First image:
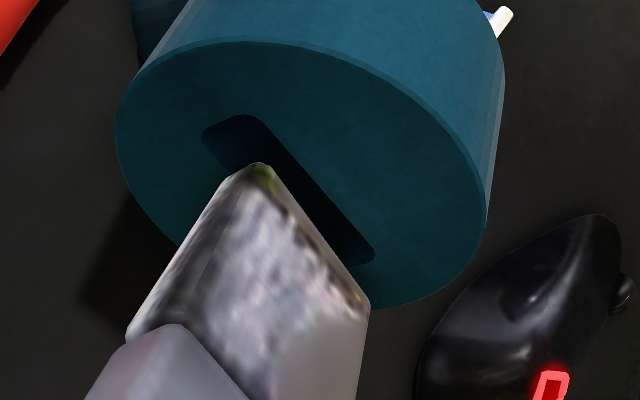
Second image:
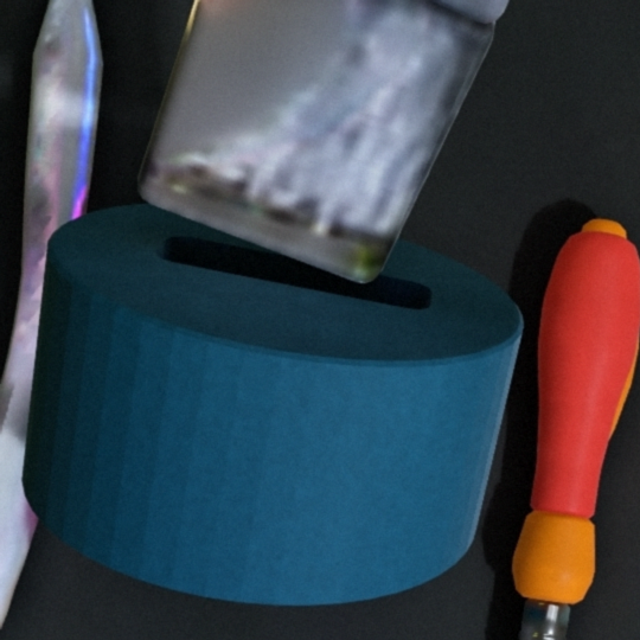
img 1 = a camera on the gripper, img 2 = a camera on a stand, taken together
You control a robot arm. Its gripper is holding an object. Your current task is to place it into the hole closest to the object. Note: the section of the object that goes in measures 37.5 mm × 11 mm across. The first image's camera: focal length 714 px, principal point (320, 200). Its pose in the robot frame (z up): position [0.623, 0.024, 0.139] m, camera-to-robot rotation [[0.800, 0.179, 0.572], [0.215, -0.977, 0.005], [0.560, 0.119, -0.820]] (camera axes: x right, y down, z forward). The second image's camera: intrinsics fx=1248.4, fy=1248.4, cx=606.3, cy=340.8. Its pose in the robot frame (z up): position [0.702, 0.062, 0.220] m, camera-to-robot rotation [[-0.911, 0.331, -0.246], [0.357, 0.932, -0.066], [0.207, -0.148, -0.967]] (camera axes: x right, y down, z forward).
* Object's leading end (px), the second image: (258, 234)
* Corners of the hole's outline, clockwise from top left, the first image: (192, 134), (250, 108), (382, 259), (325, 273)
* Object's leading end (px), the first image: (301, 242)

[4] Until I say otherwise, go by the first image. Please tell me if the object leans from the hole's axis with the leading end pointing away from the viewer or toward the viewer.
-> Away

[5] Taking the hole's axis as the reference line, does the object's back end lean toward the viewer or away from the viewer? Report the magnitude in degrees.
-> Toward, 19°
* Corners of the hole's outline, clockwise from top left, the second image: (171, 233), (432, 285), (430, 312), (149, 257)

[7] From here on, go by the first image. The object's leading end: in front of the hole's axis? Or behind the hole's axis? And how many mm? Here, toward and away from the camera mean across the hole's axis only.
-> Behind, 5.4 mm

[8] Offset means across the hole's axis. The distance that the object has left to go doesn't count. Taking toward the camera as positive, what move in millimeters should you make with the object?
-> 5.4 mm
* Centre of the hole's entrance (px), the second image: (298, 272)
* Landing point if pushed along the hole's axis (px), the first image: (308, 225)
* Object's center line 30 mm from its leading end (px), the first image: (264, 348)
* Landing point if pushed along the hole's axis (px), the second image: (254, 260)
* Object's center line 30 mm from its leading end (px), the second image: (326, 63)
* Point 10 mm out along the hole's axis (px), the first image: (275, 240)
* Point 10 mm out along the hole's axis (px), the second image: (309, 209)
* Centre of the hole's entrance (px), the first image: (292, 199)
